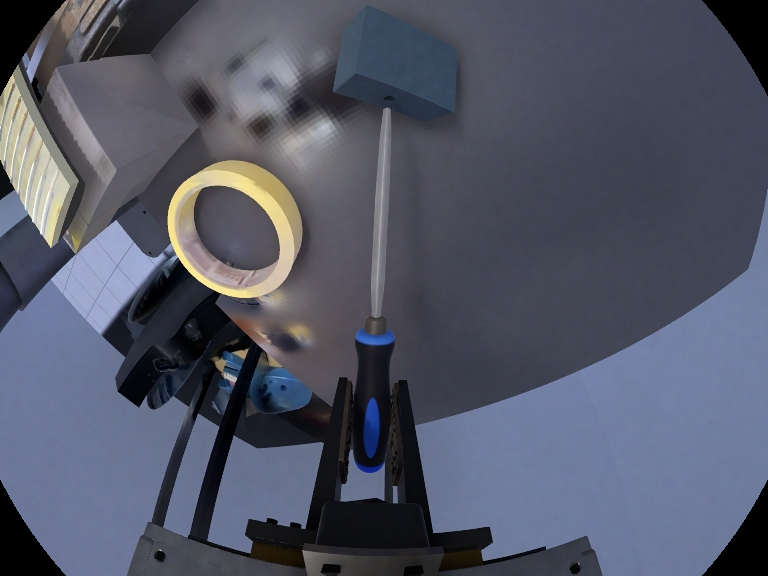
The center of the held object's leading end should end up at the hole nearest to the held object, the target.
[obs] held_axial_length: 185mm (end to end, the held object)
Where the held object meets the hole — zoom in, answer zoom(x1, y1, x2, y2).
zoom(340, 70, 440, 170)
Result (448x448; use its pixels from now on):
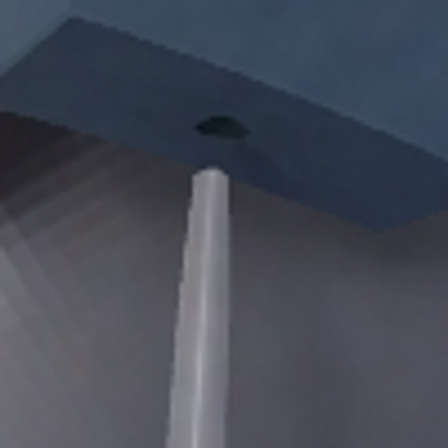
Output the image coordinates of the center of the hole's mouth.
[225, 128]
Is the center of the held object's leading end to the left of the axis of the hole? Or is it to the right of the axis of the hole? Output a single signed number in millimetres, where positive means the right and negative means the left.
-1.0
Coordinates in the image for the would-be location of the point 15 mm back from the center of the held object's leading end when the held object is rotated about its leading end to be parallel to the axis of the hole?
[196, 311]
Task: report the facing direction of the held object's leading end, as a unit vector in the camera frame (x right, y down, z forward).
[0.05, -0.98, -0.19]
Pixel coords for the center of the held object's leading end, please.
[210, 175]
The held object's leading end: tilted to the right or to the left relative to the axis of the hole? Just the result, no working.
left
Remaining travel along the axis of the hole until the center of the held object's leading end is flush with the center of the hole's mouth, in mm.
6.6 mm
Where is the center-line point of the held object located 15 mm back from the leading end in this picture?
[202, 312]
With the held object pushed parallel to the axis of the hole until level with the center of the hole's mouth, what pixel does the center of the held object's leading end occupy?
[216, 119]
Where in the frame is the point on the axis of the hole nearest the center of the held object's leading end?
[219, 184]
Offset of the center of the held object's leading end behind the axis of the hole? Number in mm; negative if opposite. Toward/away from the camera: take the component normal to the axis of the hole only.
-2.1
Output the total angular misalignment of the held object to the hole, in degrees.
2
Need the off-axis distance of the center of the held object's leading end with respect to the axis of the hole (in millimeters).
2.4
